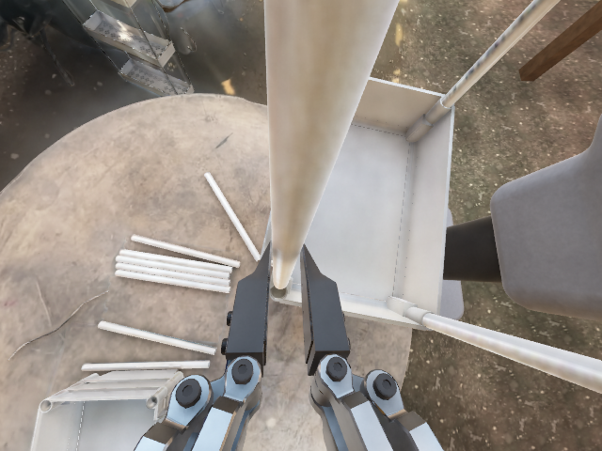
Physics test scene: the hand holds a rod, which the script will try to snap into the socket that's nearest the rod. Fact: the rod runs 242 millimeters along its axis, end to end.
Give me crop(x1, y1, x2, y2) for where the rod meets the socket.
crop(230, 250, 330, 350)
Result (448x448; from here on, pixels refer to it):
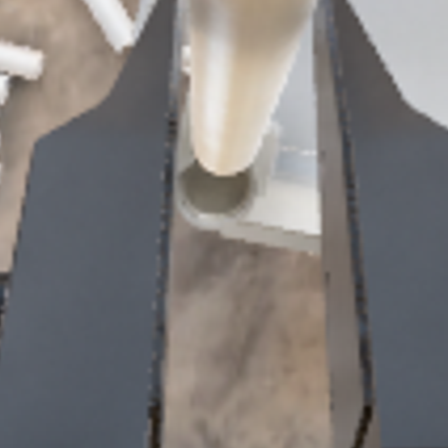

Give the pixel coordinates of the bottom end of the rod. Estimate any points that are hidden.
[225, 141]

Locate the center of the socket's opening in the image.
[214, 186]

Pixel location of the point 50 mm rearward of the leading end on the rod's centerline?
[233, 100]

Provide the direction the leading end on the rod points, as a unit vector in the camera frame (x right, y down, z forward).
[-0.10, 0.36, 0.93]

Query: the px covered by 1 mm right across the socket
4.7

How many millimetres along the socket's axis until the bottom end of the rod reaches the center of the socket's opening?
Can't tell exactly when looking along the axis: about 0 to 19 mm. A look from the side would settle it.

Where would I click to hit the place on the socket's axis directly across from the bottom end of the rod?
[214, 187]

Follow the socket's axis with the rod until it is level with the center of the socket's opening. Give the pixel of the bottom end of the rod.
[225, 140]

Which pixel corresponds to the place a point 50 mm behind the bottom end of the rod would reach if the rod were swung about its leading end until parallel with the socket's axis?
[225, 153]

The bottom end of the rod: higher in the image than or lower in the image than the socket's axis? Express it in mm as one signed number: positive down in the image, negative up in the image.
-9.7

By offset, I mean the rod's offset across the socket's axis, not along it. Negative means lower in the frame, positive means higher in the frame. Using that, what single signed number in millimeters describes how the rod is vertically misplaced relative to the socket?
+9.7 mm

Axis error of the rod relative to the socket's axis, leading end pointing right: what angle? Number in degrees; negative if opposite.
-1

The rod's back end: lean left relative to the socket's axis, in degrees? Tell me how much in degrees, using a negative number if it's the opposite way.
-1

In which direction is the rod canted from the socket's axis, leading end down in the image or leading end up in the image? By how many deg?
down, 10°

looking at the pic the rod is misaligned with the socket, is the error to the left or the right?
to the right

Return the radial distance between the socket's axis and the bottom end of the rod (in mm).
10.0 mm
